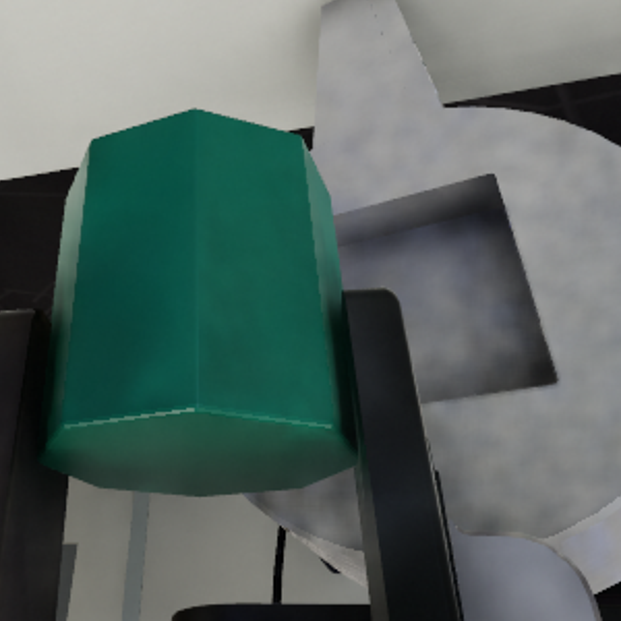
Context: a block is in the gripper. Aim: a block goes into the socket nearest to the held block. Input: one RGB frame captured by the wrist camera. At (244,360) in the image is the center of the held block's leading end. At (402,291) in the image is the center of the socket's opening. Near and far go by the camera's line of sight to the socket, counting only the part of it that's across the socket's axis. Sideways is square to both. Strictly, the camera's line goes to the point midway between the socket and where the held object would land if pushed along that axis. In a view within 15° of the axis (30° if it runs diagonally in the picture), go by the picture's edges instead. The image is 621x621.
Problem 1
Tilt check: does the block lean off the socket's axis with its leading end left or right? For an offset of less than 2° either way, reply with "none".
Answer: none

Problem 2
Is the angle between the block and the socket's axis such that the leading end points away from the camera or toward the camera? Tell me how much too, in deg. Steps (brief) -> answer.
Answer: Leading end at (244,360)
30 mm back along its center line: (163,278)
If it were straight, that would be at (149,257)
The difference has a component of 23.3 px toward the camera
At about 5.43 px/mm, that's 23.3 / 5.43 = 4.3 mm
Its tail end leans asin(4.3 / 30) = 8° that way, so its leading end points away from the camera
So: 8° away

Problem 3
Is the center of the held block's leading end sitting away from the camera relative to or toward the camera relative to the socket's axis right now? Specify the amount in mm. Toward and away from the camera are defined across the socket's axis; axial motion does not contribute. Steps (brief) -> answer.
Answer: Leading end at (244,360), socket at (402,291)
Gap along the axis ≈ 17.9 mm
Pushed straight in, it lands at (286,406)
Its miss has a component of 32.7 px toward the camera
Scale that way ≈ 4.96 px/mm
Offset = 32.7 / 4.96 = 6.6 mm
So: 6.6 mm toward

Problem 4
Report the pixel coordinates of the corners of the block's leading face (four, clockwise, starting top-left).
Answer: (190,261), (291,240), (314,489), (190,498)

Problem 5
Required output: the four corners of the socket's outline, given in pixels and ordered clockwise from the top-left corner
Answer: (292,226), (494,172), (559,384), (302,421)

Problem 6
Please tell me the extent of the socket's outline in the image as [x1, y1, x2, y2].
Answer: [292, 172, 559, 421]

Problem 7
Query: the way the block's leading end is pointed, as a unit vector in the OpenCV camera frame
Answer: [0.42, 0.51, 0.75]

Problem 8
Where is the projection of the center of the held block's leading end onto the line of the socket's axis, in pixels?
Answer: (373,234)
